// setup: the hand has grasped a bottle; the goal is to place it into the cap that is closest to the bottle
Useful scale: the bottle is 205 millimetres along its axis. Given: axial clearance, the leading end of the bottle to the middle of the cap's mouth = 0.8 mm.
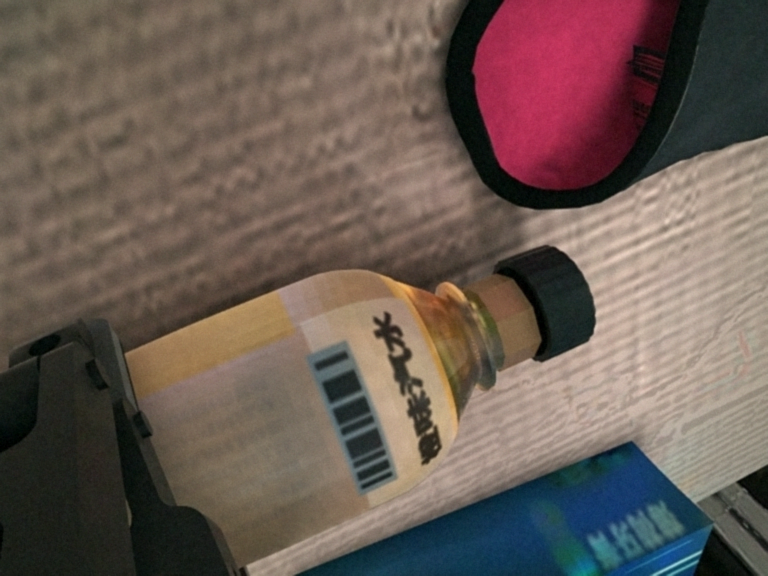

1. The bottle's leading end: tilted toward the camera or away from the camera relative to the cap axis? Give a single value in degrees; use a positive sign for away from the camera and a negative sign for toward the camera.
1
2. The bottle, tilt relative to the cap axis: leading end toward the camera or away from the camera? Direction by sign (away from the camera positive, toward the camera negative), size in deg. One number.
1
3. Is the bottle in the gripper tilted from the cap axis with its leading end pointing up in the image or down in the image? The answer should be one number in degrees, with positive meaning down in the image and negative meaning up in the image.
-1
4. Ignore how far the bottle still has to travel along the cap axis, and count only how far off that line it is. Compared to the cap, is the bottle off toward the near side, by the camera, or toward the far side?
Toward the far side, 2.4 mm.
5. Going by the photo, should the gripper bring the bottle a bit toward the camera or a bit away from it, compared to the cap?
A bit toward the camera, 2.4 mm.
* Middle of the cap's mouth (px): [519, 311]
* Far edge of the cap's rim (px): [503, 317]
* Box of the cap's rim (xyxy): [495, 266, 546, 356]
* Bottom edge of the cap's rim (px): [539, 356]
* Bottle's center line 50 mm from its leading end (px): [357, 381]
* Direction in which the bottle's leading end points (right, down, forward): [0.91, -0.36, 0.21]
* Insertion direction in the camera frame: [0.92, -0.35, 0.19]
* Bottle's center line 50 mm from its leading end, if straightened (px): [355, 378]
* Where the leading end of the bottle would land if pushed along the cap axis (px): [517, 313]
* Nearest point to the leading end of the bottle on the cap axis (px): [517, 312]
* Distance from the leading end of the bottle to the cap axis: 2.4 mm
